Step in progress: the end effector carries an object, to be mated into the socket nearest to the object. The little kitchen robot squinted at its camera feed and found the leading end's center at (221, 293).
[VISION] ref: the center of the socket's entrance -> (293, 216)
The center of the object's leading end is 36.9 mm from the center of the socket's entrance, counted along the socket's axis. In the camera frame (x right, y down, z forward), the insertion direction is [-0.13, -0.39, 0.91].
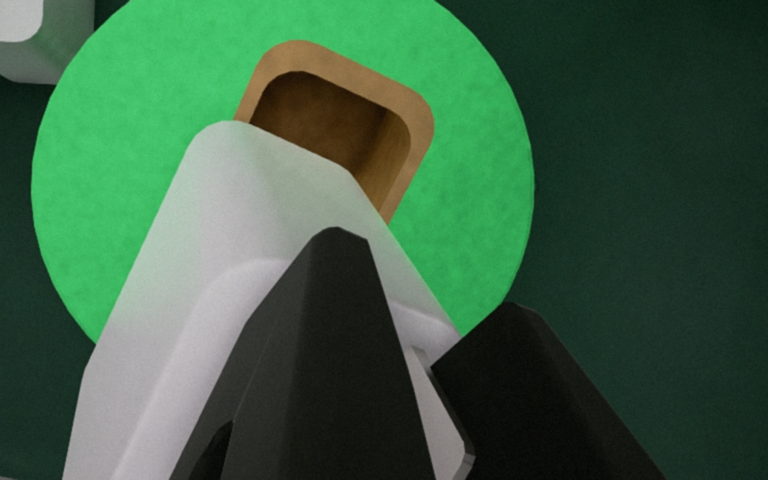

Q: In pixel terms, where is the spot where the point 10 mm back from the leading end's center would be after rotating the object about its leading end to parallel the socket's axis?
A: (217, 325)
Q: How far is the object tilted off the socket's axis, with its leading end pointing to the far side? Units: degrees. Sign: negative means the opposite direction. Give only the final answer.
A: 2
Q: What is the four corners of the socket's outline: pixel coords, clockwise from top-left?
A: (278, 57), (423, 125), (306, 352), (168, 303)
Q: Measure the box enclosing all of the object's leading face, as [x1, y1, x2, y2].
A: [68, 104, 375, 452]
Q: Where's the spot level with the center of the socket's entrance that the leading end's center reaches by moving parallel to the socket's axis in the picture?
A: (231, 206)
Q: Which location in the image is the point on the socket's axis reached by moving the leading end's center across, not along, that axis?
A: (299, 304)
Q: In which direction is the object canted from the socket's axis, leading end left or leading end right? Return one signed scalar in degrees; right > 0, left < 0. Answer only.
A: -6
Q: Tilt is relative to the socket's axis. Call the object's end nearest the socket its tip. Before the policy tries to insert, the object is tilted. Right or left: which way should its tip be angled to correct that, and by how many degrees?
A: Right, 6 degrees
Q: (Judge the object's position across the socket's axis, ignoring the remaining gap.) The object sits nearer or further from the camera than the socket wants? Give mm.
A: Nearer, 2 mm.
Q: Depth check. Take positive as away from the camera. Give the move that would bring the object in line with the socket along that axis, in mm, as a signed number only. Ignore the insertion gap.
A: +2
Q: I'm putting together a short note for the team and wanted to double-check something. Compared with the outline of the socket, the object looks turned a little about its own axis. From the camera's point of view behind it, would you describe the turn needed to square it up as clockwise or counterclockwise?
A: Counterclockwise
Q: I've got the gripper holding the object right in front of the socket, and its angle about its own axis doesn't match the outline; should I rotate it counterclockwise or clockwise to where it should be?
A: Rotate it 2° counterclockwise.
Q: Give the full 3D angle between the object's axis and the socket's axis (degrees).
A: 6
